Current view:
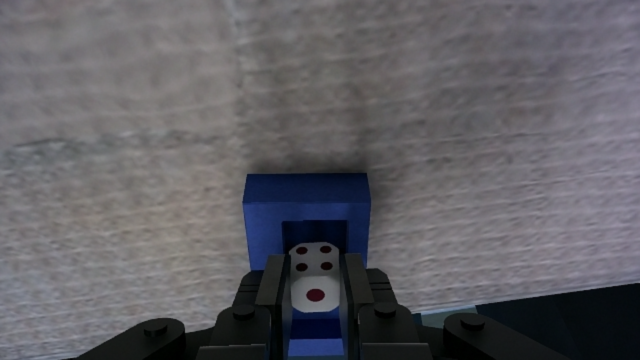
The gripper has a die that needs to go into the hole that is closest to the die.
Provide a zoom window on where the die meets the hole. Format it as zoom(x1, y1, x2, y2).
zoom(260, 190, 380, 310)
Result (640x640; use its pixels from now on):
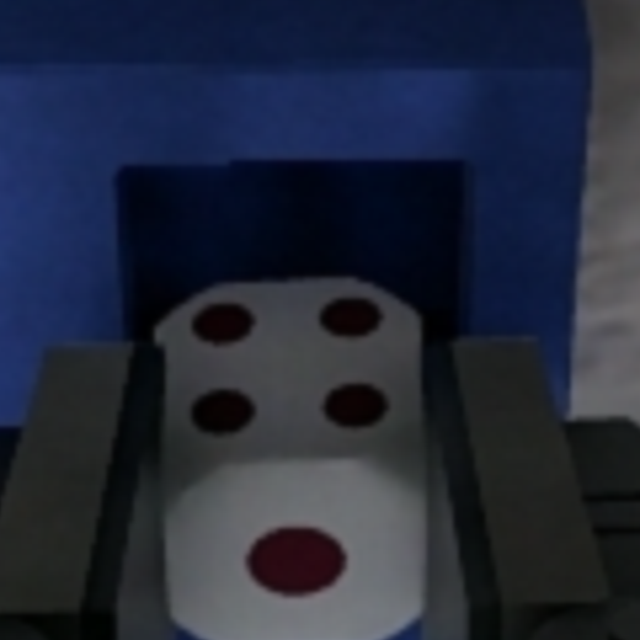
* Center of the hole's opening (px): (296,294)
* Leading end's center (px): (291,372)
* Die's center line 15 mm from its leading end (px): (296,548)
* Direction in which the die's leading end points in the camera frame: [-0.03, -0.55, 0.83]
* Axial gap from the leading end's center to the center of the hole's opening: 1 mm
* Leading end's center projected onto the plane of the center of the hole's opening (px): (291,358)
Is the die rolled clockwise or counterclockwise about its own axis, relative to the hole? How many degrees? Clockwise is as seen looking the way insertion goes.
Counterclockwise, 2°
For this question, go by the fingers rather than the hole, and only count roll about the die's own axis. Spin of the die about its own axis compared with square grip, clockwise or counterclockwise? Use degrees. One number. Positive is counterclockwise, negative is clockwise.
2
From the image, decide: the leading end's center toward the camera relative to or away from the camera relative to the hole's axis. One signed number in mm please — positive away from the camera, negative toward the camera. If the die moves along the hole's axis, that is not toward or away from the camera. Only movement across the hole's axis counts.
6
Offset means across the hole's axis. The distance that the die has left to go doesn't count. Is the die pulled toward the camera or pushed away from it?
pushed
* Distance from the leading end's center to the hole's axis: 6 mm
